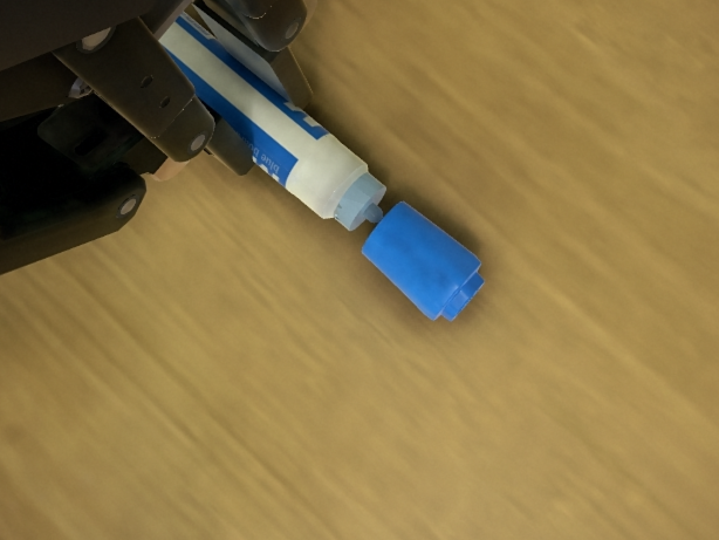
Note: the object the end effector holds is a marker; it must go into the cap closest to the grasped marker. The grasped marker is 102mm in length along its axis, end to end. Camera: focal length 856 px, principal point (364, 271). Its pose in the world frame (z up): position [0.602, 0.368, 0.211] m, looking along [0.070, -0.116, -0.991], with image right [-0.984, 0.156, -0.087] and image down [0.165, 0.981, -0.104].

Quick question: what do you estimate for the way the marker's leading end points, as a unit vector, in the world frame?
[-0.65, 0.76, 0.01]
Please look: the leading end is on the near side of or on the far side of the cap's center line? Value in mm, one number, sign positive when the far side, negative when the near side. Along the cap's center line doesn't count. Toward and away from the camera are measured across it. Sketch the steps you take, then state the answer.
Leading end at (380, 219), cap at (382, 226)
Gap along the axis ≈ 1.5 mm
Pushed straight in, it lands at (385, 223)
Its miss has a component of 0.7 px to the far side
Scale that way ≈ 0.63 px/mm
Offset = 0.7 / 0.63 = 1.1 mm
Answer: 1.1
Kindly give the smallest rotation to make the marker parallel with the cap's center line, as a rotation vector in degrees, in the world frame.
[0, 0, 0]
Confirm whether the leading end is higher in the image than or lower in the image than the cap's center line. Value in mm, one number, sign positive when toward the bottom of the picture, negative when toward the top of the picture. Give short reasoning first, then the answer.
Leading end at (380, 219), cap at (382, 226)
Gap along the axis ≈ 1.5 mm
Pushed straight in, it lands at (385, 223)
Its miss has a component of 4.4 px toward the top of the picture
Scale that way ≈ 4.18 px/mm
Offset = 4.4 / 4.18 = 1.1 mm
Answer: -1.1
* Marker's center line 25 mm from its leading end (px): (303, 155)
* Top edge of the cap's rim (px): (401, 203)
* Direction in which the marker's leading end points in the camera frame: [0.75, 0.64, -0.14]
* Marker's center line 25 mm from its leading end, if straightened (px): (303, 155)
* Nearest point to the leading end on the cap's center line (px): (377, 222)
